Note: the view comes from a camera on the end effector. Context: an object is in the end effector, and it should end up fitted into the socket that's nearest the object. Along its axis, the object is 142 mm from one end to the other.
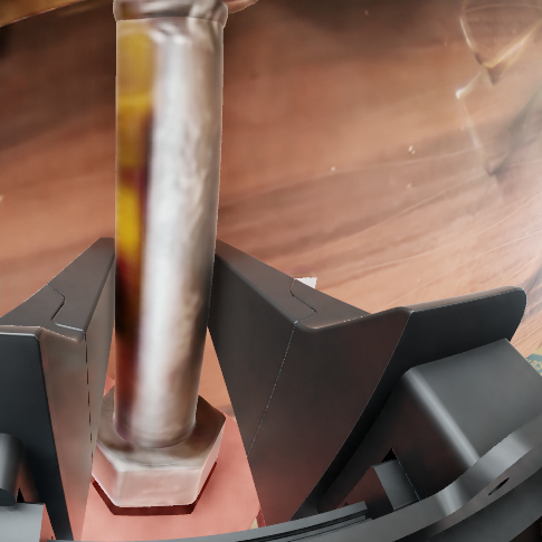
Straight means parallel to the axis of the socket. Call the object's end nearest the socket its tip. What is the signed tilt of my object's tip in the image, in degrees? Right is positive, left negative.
5°
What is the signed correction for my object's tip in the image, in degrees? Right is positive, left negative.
-5°
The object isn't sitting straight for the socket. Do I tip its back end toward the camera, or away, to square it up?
Toward
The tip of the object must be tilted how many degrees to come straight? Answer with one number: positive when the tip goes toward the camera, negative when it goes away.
-4°
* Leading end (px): x=150, y=461
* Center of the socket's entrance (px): x=149, y=464
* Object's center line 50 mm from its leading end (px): x=160, y=332
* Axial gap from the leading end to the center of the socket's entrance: 2.2 mm
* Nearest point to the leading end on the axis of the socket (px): x=150, y=461
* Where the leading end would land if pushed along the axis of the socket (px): x=149, y=465
